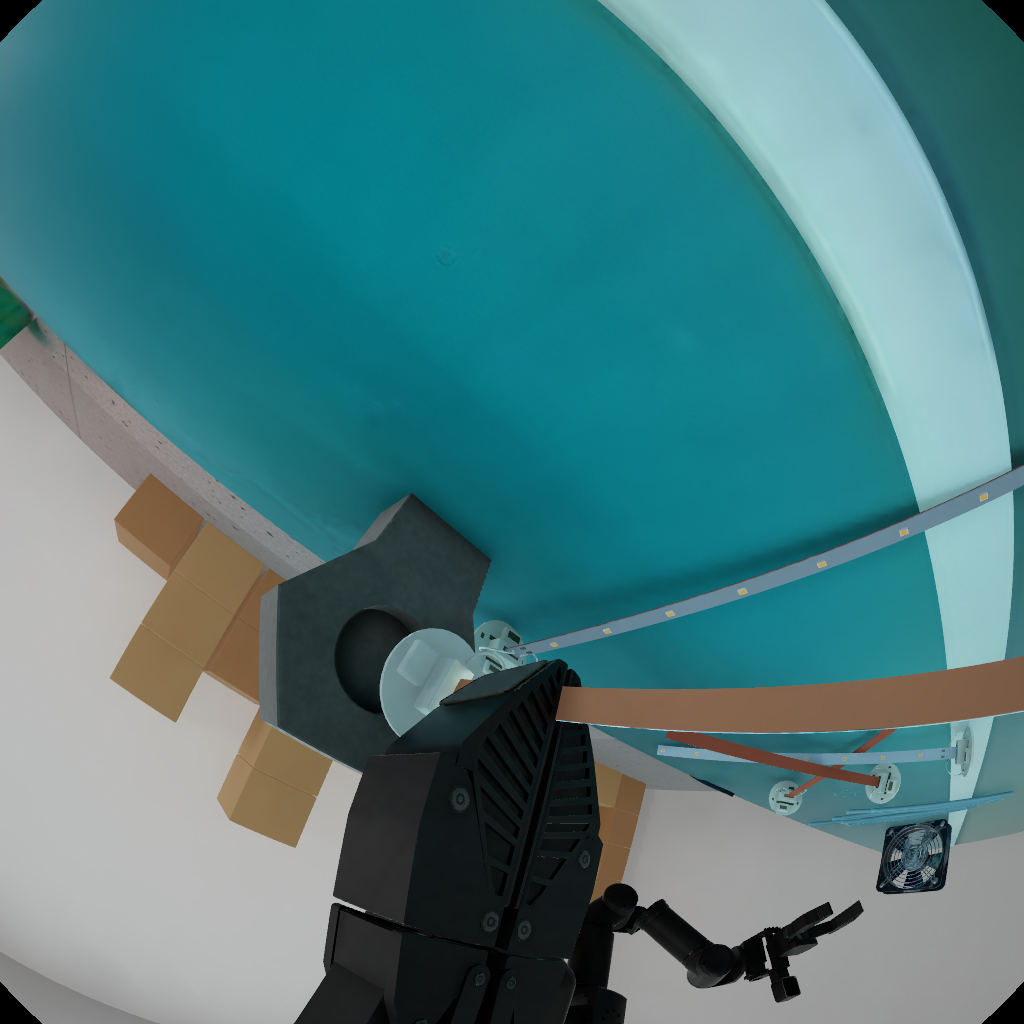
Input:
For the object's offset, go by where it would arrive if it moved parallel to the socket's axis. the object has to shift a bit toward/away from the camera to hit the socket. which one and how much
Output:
toward, 3.0 mm

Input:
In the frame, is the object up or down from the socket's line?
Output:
It's down from the line in the frame.

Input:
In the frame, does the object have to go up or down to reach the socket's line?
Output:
It has to go up in the frame.

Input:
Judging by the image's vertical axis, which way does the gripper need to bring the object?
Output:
Up

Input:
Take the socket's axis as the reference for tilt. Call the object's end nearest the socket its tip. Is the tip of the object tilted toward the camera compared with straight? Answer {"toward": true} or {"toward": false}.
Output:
{"toward": true}

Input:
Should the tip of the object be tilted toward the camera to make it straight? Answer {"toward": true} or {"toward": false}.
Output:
{"toward": false}

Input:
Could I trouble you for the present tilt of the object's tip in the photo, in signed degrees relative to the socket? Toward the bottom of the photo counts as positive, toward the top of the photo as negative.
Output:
-5°

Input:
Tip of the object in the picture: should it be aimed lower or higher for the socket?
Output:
lower

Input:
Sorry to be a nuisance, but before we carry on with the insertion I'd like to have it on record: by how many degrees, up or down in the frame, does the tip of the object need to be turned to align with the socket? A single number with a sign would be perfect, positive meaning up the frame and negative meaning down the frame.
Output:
-5°
